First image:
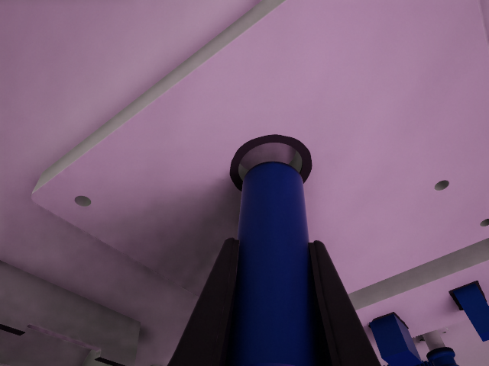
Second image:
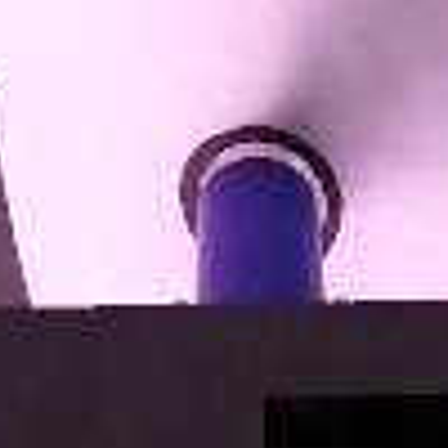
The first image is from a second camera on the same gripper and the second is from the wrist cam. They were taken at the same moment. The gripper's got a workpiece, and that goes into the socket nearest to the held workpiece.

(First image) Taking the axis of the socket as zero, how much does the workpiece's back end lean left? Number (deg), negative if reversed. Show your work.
Leading end at (272, 184)
30 mm back along its center line: (272, 282)
If it were straight, that would be at (294, 287)
The difference has a component of 20.3 px left
At about 5.11 px/mm, that's 20.3 / 5.11 = 4.0 mm
Its back end leans asin(4.0 / 30) = 8° that way, so its leading end points right
So: 8
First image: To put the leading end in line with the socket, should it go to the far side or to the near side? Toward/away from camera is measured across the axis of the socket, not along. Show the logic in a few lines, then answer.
The first image: leading end at (272, 184), socket at (270, 168)
The second image: leading end at (257, 208), socket at (261, 203)
Let g be the gap along the axis, d the offset away from the first image's camera, and s the offset to the right in the first image
s ≈ -0.3 mm
In the first image it looks 4.1 mm out along the axis: 0.66 g + 0.75 d = 4.1
In the second image it looks 0.7 mm out along the axis: 0.56 g - 0.77 d + 0.32 s = 0.7
Solving: g = 4.0 mm, d = 1.9 mm
So: Near side
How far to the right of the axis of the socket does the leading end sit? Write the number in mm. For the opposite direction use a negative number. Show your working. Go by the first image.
Leading end at (272, 184), socket at (270, 168)
Gap along the axis ≈ 4.1 mm
Pushed straight in, it lands at (270, 174)
Its miss has a component of 1.2 px left
Scale that way ≈ 3.76 px/mm
Offset = 1.2 / 3.76 = 0.3 mm
So: -0.3
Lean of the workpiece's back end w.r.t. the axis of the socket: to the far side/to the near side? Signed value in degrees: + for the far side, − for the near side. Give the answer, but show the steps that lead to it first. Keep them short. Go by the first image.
If it were straight, the workpiece would be seen about 44° from end-on
It's seen about 40° from end-on
Its back end leans 44 - 40 = 4° to the near side, so its leading end points to the far side
So: -4
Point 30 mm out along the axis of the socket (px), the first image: (291, 264)
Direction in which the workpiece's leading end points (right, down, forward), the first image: [0.06, -0.64, 0.77]
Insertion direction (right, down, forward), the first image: [-0.09, -0.67, 0.73]
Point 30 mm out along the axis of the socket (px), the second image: (228, 368)
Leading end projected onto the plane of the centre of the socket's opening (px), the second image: (260, 190)
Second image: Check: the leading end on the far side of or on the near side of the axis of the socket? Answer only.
Near side
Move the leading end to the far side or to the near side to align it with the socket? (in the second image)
Far side
